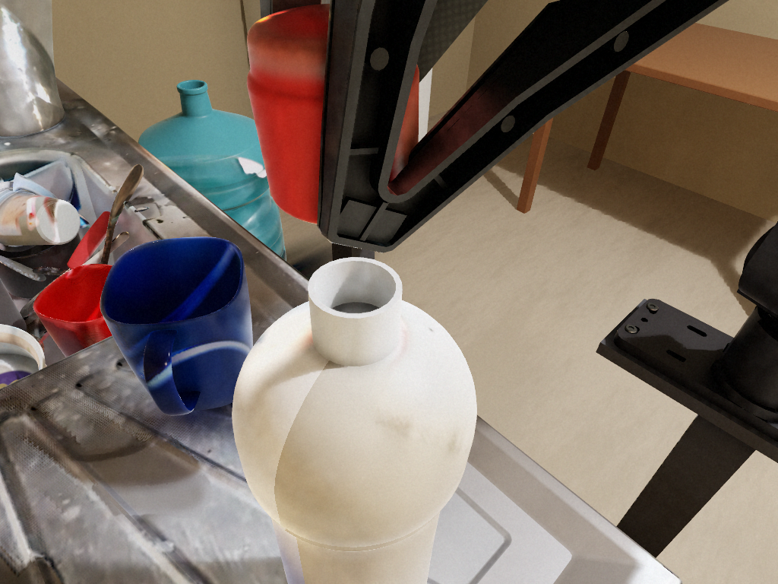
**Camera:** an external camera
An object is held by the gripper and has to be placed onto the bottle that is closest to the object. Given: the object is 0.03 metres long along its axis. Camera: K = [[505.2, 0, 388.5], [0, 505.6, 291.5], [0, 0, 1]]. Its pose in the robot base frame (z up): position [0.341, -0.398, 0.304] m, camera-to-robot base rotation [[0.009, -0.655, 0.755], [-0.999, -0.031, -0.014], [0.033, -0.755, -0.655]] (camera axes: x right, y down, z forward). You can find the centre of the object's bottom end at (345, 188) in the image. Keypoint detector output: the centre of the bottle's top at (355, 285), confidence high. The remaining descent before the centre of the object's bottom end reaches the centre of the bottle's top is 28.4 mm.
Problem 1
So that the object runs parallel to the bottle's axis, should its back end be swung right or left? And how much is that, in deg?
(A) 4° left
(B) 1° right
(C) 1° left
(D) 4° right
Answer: D
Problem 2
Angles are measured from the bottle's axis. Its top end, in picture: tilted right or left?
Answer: left
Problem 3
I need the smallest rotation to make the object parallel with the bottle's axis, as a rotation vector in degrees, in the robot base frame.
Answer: [4, 2, 0]
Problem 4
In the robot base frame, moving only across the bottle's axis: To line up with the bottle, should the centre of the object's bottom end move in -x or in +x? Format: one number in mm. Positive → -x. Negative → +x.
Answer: -4.5
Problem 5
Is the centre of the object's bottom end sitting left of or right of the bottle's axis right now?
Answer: left
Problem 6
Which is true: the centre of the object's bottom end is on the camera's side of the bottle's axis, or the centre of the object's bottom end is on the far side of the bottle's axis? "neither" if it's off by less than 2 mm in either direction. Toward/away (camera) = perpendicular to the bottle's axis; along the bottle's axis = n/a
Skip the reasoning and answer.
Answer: camera's side
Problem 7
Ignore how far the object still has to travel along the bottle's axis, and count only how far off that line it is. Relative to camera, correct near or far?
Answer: Far
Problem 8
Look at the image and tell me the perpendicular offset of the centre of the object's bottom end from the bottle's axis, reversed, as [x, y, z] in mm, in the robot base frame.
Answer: [4.5, -1.4, 0.0]
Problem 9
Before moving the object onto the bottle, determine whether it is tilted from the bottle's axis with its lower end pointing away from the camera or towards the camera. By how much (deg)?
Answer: 1° away
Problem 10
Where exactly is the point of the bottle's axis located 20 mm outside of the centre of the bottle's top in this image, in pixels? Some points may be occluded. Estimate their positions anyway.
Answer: (354, 213)
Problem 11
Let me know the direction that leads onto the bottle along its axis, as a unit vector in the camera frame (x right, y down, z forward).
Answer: [-0.03, 0.75, 0.66]
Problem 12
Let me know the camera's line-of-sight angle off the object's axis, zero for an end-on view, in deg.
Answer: 59
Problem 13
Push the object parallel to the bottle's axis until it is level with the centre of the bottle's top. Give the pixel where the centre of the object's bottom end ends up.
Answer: (348, 297)
